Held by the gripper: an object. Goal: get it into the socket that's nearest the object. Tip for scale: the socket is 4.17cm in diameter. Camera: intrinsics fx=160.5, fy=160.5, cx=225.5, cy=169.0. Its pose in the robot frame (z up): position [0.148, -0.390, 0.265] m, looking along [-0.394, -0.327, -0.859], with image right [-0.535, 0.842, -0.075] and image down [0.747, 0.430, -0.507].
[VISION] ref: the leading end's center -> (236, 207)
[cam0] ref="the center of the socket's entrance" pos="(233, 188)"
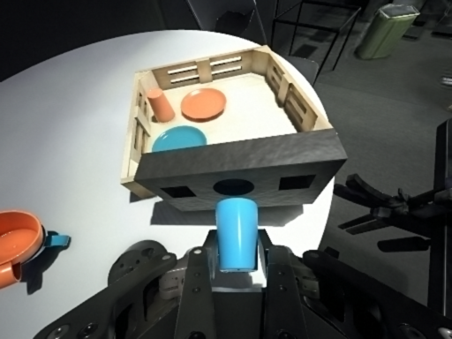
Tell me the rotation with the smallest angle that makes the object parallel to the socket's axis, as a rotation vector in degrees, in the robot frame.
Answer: [-4, 6, -1]
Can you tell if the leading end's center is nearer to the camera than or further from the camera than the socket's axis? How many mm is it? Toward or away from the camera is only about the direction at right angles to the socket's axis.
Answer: Unclear from this view: somewhere between 2 mm further and 13 mm further. A closer look or another angle would help.
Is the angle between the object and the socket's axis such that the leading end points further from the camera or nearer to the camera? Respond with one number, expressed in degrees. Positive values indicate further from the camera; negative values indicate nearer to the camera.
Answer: 7.0
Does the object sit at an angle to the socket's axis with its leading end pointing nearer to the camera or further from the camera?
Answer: further
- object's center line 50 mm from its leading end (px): (238, 265)
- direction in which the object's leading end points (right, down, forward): [0.00, -0.79, 0.61]
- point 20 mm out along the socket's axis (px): (234, 207)
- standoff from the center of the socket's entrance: 18 mm
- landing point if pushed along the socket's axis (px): (235, 190)
